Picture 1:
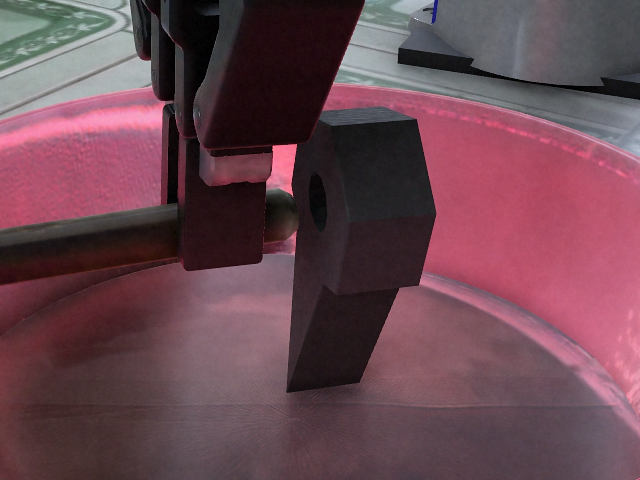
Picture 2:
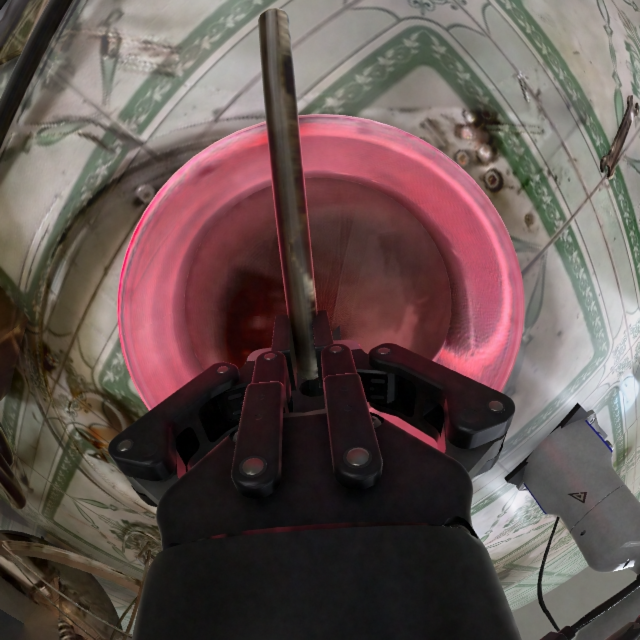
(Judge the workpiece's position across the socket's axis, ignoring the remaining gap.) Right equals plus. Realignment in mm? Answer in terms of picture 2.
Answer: 1.8 mm

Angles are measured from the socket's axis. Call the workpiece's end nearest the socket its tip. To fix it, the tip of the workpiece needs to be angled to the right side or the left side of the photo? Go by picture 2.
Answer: It needs to be angled to the left side.

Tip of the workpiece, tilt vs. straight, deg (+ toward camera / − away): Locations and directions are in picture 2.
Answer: 3°

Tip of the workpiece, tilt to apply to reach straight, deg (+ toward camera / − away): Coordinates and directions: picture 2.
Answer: -3°

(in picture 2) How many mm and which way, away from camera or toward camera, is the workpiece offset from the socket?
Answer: 1.5 mm away from the camera.

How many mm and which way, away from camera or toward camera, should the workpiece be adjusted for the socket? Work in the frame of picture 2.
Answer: 1.5 mm toward the camera.
